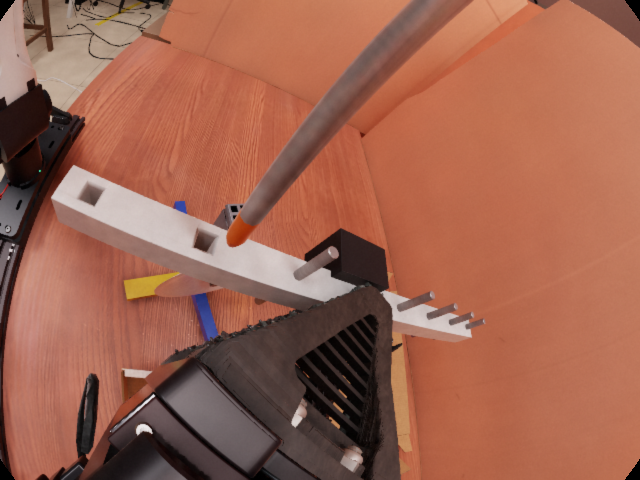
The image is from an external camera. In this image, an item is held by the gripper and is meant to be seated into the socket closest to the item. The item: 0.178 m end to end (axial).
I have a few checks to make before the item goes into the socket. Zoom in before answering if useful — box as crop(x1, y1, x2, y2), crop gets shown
crop(130, 170, 290, 330)
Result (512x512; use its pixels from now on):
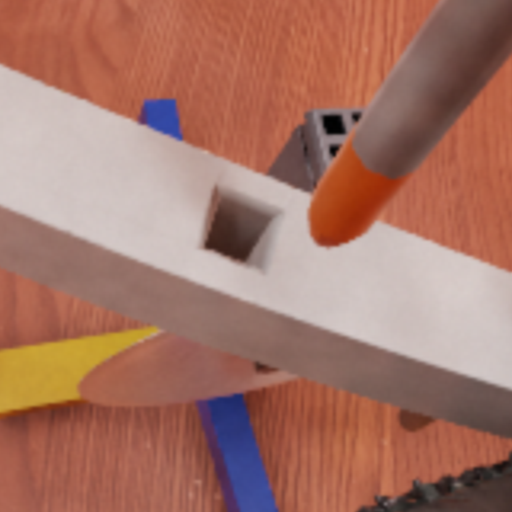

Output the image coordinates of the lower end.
(324, 234)

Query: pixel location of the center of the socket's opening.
(241, 228)

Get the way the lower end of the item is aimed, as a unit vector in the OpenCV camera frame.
[-0.57, 0.45, 0.69]

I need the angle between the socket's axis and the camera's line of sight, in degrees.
29°

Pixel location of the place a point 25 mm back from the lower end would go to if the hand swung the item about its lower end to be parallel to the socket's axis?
(462, 63)

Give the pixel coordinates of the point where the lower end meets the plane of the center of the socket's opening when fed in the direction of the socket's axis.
(281, 290)

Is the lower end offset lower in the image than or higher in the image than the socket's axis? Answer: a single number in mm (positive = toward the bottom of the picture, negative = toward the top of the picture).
4.9

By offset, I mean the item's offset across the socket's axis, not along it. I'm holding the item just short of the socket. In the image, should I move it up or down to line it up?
up

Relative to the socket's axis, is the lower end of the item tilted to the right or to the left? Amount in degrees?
Right, 1°

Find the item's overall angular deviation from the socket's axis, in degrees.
2°
